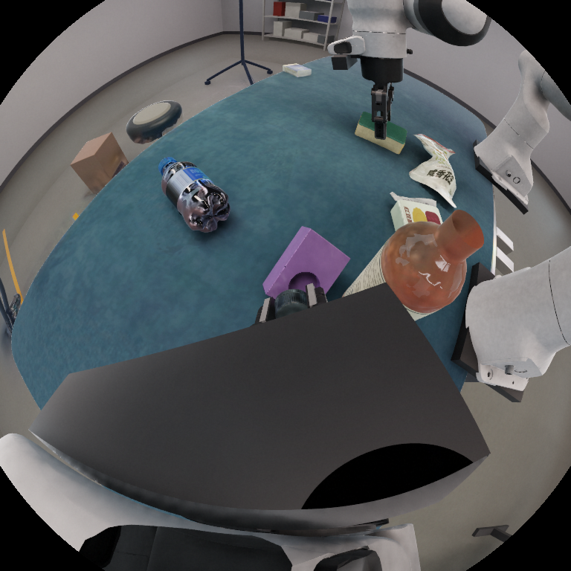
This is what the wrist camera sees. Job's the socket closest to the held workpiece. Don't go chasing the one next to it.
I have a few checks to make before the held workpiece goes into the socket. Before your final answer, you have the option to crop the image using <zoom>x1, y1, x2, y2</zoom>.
<zoom>240, 230, 350, 340</zoom>
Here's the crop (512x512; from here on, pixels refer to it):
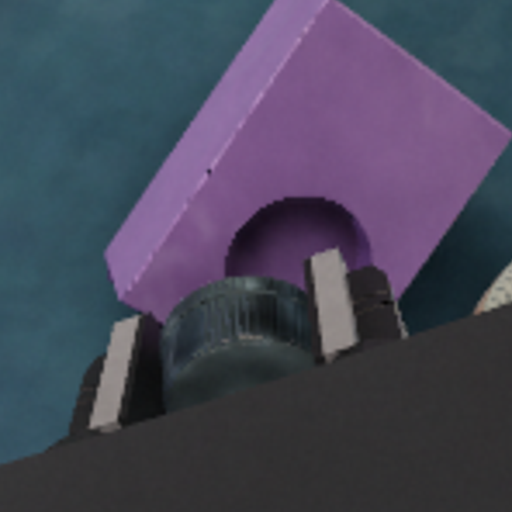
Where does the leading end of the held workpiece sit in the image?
(245, 338)
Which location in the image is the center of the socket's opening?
(299, 269)
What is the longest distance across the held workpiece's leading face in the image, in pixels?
169
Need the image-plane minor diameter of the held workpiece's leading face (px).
122
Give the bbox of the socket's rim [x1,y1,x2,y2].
[224, 195, 371, 341]
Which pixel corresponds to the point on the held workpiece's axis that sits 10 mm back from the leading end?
(249, 377)
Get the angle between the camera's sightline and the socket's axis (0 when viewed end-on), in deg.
24
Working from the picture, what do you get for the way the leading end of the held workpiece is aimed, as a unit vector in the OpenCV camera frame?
[-0.05, -0.64, 0.77]
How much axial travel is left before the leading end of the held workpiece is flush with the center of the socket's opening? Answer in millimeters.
25.5 mm
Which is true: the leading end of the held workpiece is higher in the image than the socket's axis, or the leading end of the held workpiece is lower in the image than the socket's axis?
Lower
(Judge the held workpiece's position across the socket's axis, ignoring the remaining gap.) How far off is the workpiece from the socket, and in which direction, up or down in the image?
3.8 mm down
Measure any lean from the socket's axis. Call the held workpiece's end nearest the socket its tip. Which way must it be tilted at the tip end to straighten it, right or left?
left
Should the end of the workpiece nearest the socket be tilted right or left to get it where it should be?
left
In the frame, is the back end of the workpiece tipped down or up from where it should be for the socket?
down
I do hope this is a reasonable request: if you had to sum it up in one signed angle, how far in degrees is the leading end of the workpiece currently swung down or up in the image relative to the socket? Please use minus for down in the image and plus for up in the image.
+21°
